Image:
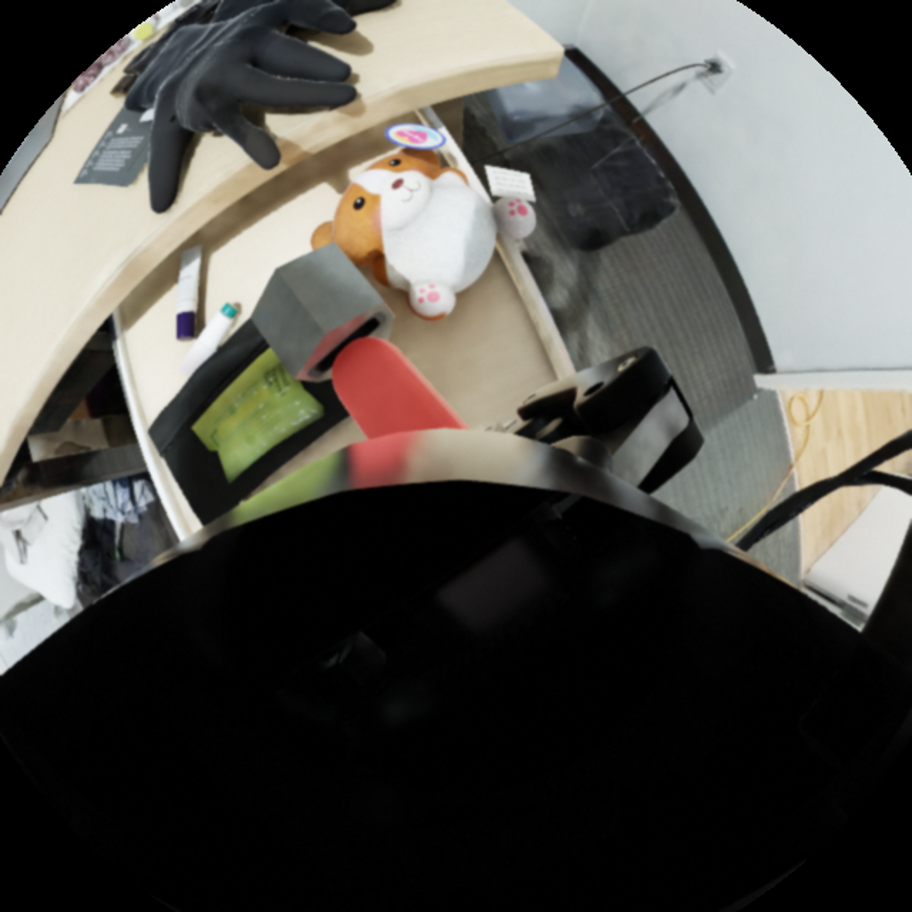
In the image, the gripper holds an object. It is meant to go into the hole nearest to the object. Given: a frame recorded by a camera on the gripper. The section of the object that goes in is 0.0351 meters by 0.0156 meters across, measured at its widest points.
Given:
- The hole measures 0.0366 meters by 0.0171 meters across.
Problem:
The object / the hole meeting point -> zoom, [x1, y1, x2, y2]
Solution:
[250, 260, 450, 460]
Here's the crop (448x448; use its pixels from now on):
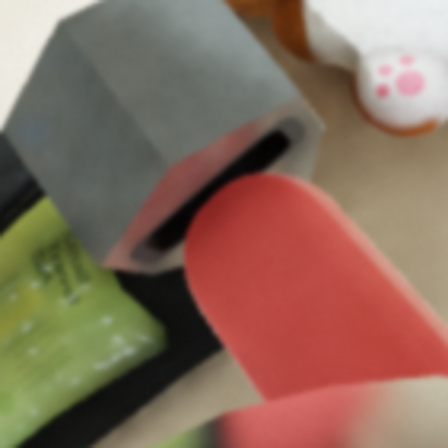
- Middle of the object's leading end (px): (220, 198)
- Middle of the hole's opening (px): (218, 192)
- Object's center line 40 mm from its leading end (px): (336, 344)
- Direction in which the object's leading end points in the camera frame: [-0.62, -0.78, -0.12]
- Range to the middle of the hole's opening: 17.5 cm
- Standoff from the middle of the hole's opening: 1 mm
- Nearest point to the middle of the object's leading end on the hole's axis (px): (219, 194)
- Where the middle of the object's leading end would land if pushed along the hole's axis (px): (218, 196)
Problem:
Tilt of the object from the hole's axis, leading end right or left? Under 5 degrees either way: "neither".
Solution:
neither
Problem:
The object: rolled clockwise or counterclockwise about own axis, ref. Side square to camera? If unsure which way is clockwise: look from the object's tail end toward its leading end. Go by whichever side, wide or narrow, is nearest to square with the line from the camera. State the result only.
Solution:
Counterclockwise
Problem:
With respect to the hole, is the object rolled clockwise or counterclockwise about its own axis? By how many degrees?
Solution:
Counterclockwise, 15 degrees
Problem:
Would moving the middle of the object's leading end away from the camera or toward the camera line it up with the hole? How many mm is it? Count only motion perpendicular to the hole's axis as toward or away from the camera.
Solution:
Toward, 2 mm
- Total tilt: 1 degree
